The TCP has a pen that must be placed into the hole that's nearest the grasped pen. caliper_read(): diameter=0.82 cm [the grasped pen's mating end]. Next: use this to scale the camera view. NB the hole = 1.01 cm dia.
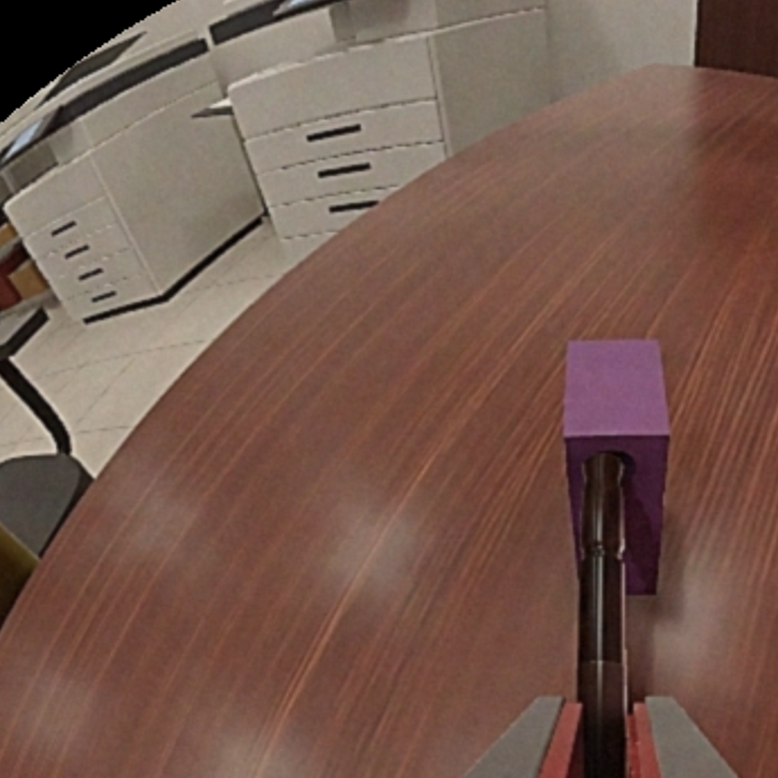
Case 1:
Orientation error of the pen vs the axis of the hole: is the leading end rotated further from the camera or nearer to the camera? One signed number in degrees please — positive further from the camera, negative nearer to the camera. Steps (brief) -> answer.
If it were straight, the pen would be seen about 43° from end-on
It's seen about 57° from end-on
Its back end leans 57 - 43 = 14° further from the camera, so its leading end points nearer to the camera
=> -14

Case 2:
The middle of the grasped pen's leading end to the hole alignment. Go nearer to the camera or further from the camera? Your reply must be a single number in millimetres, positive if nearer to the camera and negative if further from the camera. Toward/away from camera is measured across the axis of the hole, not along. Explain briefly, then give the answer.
Leading end at (602, 462), hole at (612, 467)
Gap along the axis ≈ 1.6 mm
Pushed straight in, it lands at (602, 457)
Its miss has a component of 10.4 px nearer to the camera
Scale that way ≈ 3.38 px/mm
Offset = 10.4 / 3.38 = 3.1 mm
=> -3.1

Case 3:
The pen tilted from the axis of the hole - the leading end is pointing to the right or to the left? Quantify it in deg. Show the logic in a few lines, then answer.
Leading end at (602, 462)
50 mm back along its center line: (601, 698)
If it were straight, that would be at (605, 674)
The difference has a component of 5.9 px to the left
At about 5.84 px/mm, that's 5.9 / 5.84 = 1.0 mm
Its back end leans asin(1.0 / 50) = 1° that way, so its leading end points to the right
=> 1° right

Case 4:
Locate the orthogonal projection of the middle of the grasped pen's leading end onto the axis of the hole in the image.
(612, 472)
